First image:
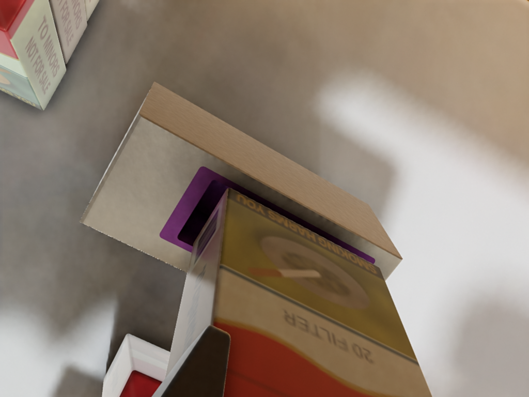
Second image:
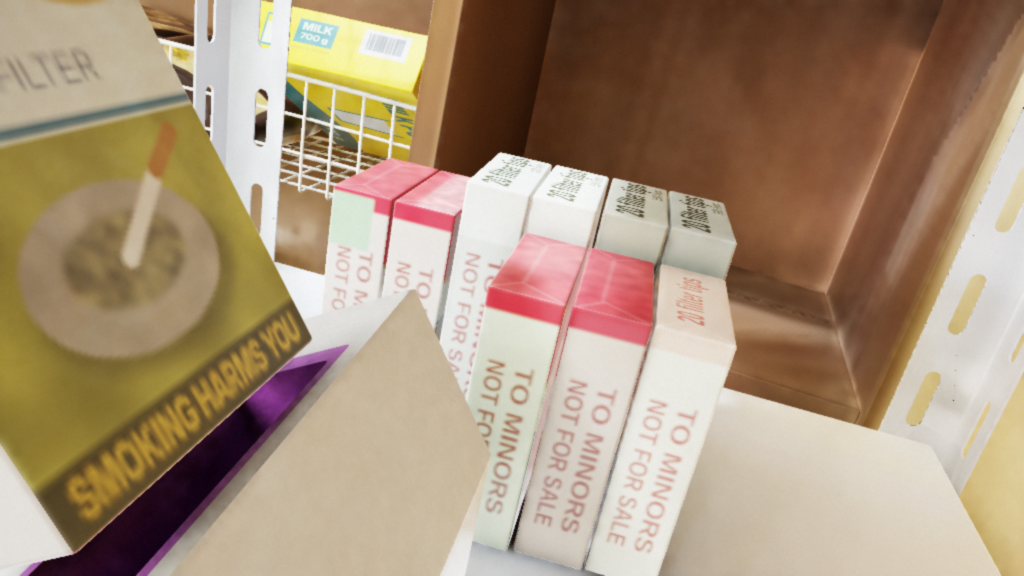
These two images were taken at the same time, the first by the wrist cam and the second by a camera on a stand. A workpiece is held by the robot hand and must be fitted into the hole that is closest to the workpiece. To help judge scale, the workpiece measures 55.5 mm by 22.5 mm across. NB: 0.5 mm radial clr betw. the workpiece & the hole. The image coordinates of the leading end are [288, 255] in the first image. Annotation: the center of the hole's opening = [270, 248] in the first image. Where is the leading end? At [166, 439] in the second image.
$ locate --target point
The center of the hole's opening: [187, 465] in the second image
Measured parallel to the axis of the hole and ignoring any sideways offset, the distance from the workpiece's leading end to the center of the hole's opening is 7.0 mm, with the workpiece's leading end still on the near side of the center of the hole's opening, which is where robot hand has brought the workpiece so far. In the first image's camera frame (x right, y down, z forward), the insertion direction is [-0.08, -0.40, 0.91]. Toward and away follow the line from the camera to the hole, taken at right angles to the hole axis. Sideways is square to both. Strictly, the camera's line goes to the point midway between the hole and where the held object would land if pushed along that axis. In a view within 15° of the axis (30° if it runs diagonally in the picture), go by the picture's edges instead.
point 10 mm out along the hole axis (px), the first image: [273, 264]
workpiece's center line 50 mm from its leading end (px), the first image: [300, 366]
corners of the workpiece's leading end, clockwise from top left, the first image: [228, 185], [381, 267], [341, 317], [192, 243]
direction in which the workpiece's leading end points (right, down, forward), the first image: [-0.02, -0.41, 0.91]
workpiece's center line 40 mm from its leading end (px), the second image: [17, 189]
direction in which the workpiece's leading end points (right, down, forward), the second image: [0.38, 0.89, 0.26]
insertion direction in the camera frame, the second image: [0.36, 0.88, 0.32]
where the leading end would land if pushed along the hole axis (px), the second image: [190, 476]
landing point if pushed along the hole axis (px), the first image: [285, 244]
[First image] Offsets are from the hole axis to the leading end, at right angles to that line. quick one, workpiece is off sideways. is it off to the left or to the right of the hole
to the right
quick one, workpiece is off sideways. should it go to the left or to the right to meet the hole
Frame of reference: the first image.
to the left
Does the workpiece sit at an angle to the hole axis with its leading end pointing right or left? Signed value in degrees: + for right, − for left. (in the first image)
4
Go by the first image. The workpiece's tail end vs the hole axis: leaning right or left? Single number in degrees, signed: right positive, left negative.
-4
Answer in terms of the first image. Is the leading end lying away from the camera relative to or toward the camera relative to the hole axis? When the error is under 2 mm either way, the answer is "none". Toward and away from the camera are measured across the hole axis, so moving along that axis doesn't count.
none
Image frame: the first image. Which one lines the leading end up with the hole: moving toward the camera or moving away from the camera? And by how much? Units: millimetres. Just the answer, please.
away, 0.1 mm
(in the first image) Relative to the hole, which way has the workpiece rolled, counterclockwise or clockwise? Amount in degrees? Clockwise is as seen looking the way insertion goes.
counterclockwise, 1 degree
